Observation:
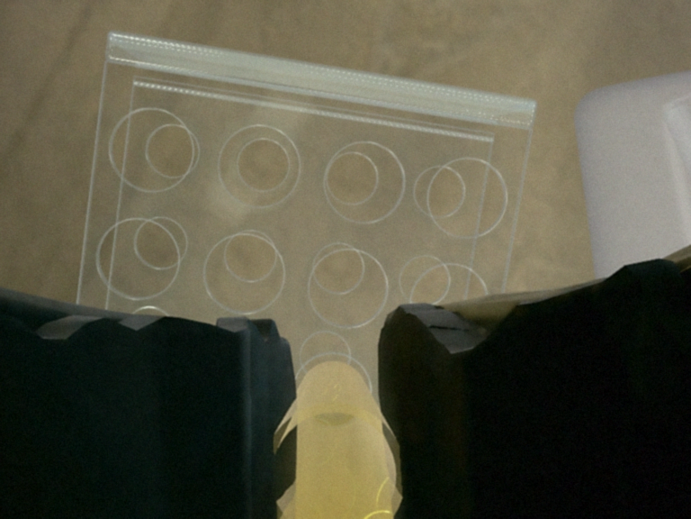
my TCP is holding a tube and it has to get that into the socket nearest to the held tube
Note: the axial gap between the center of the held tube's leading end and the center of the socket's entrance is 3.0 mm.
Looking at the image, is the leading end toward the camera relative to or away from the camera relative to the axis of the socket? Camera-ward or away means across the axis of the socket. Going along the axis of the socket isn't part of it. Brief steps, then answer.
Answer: Leading end at (332, 392), socket at (332, 391)
Gap along the axis ≈ 3.0 mm
Pushed straight in, it lands at (332, 388)
Its miss has a component of 3.8 px toward the camera
Scale that way ≈ 5.5 px/mm
Offset = 3.8 / 5.5 = 0.7 mm
Answer: toward
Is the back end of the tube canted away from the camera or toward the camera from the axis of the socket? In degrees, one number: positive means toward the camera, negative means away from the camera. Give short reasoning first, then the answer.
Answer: Leading end at (332, 392)
50 mm back along its center line: (333, 433)
If it were straight, that would be at (358, 516)
The difference has a component of 83.1 px toward the camera
At about 8.45 px/mm, that's 83.1 / 8.45 = 9.8 mm
Its back end leans asin(9.8 / 50) = 11° that way, so its leading end points away from the camera
Answer: 11
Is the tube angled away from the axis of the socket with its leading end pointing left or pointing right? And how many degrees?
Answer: right, 1 deg
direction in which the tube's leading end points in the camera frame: [-0.02, 0.07, 1.00]
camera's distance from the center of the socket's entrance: 14.9 cm
